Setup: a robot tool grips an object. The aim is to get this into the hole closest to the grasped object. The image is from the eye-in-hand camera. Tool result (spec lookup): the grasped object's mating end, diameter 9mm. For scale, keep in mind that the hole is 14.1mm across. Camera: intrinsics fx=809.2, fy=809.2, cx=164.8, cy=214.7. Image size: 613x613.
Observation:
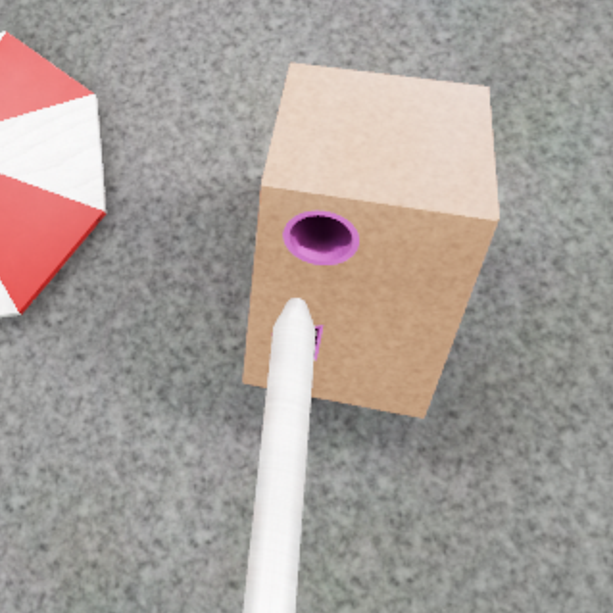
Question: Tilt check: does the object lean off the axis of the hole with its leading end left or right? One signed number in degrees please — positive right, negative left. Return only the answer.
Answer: -3
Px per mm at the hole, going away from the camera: 3.2

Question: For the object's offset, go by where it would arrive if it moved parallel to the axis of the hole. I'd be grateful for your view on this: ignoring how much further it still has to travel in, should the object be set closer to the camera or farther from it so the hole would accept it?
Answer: closer
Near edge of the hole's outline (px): (324, 215)

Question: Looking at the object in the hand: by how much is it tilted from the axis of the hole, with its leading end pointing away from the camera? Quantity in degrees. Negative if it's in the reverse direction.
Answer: -11

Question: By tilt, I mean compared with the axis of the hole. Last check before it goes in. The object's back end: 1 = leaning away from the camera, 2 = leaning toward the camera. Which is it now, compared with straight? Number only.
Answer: 1
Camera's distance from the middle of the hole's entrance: 18.5 cm
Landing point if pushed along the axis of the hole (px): (303, 260)
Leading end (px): (297, 302)
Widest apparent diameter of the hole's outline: 64 px
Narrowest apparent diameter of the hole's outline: 45 px
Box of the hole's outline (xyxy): [289, 215, 352, 261]
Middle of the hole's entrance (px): (320, 238)
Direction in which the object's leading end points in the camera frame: [0.17, -0.80, 0.57]
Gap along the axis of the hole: 13.0 mm
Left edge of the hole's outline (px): (289, 233)
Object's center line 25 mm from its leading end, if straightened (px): (281, 395)
